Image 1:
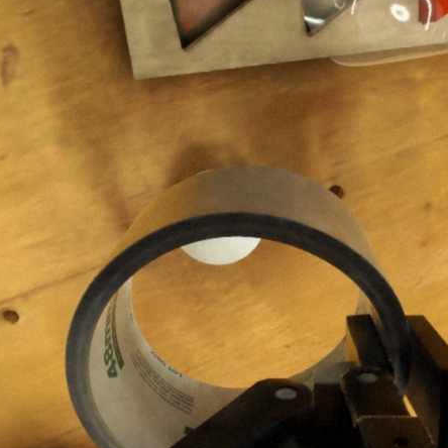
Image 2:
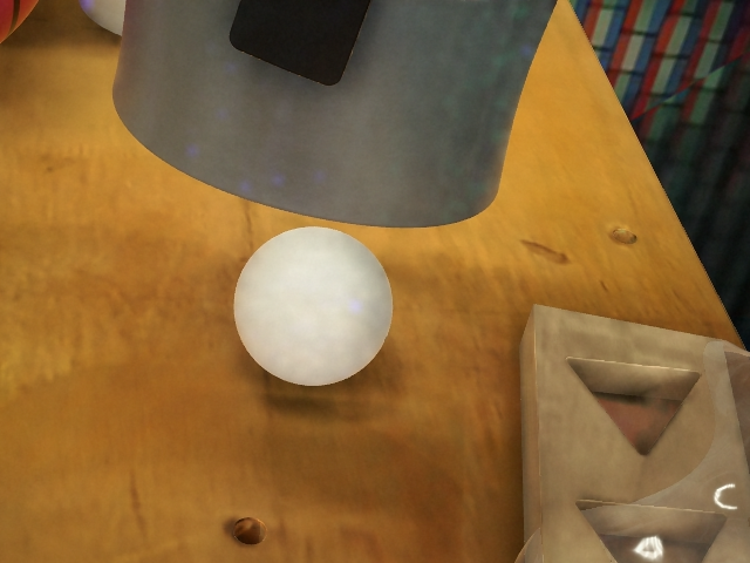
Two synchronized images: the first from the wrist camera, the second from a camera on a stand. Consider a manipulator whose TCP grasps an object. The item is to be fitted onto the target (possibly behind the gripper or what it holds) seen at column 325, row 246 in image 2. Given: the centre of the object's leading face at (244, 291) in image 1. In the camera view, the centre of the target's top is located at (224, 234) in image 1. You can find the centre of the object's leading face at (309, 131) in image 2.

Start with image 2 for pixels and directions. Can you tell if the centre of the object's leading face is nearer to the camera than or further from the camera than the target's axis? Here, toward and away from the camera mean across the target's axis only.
Nearer
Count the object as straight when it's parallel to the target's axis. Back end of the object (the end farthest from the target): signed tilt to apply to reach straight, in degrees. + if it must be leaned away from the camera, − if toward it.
-12°
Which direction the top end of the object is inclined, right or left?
It is inclined to the right.
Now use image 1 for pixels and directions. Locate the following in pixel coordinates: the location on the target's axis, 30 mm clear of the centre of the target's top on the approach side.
(236, 267)
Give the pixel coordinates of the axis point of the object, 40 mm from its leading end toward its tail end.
(237, 355)
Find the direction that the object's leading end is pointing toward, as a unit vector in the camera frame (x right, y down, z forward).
[-0.02, -0.34, 0.94]
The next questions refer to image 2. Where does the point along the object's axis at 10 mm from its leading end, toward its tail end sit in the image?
(319, 90)
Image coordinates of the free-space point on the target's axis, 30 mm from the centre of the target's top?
(345, 143)
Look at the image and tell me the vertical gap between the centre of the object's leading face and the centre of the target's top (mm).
32.1 mm
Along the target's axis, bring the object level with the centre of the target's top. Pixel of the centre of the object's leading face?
(290, 242)
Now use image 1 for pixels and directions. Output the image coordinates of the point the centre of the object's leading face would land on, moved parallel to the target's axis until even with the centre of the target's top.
(230, 253)
